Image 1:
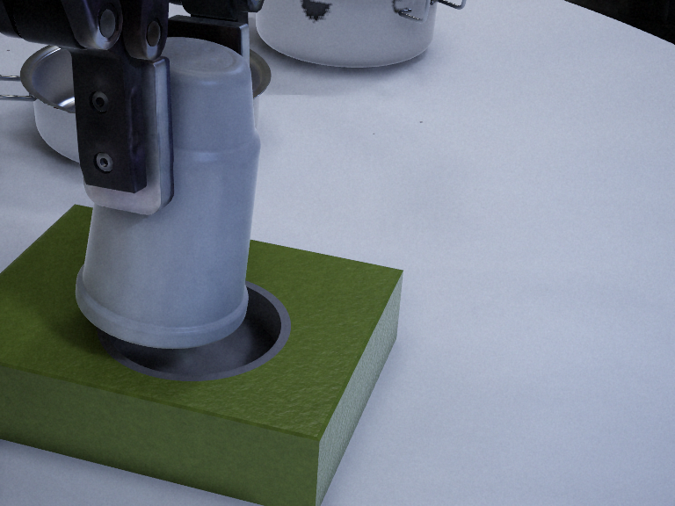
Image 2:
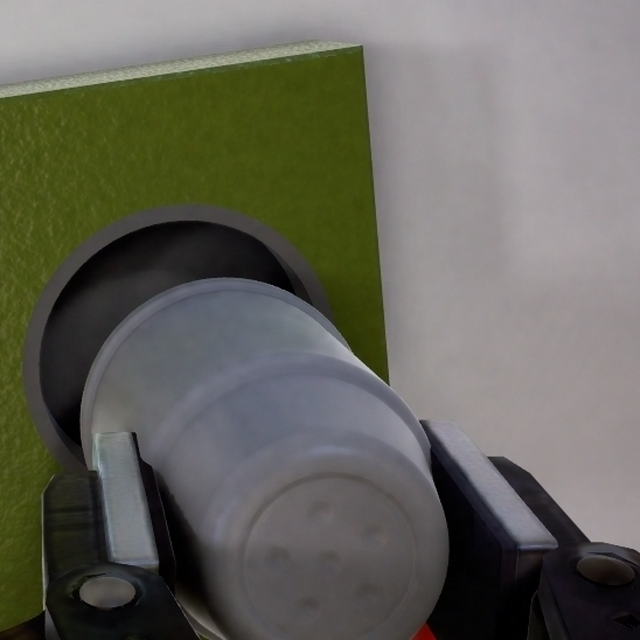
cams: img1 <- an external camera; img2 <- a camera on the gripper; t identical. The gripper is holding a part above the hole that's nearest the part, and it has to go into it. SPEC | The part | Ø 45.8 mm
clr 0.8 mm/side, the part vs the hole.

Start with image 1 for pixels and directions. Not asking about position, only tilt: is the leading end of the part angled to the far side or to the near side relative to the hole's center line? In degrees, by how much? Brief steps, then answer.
If it were straight, the part would be seen about 57° from end-on
It's seen about 58° from end-on
Its back end leans 58 - 57 = 1° to the far side, so its leading end points to the near side
=> Near side, 1°

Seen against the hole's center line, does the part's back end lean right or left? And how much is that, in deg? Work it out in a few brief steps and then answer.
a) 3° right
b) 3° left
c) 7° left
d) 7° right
Leading end at [161, 301]
50 mm back along its center line: [184, 133]
If it were straight, that would be at [157, 132]
The difference has a component of 26.6 px right
At about 4.07 px/mm, that's 26.6 / 4.07 = 6.5 mm
Its back end leans asin(6.5 / 50) = 7° that way, so its leading end points left
=> d

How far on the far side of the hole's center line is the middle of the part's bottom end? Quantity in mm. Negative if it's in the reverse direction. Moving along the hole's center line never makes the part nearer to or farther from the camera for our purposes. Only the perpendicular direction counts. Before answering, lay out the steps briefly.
Image 1: leading end at [161, 301], hole at [194, 323]
Image 2: leading end at [221, 417], hole at [182, 362]
Let g be the gap along the axis, d the offset away from image 1's camera, and s the offset to the right in image 1
s ≈ -8.9 mm
In image 1 it looks 5.9 mm out along the axis: 0.83 g + 0.56 d + 0.01 s = 5.9
In image 2 it looks -0.2 mm across the axis (right is positive): -1.0 d + 0.07 s = -0.2
Solving: g = 7.5 mm, d = -0.4 mm
=> -0.4
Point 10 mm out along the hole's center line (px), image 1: [194, 292]
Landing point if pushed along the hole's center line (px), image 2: [211, 403]
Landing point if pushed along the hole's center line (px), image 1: [162, 324]
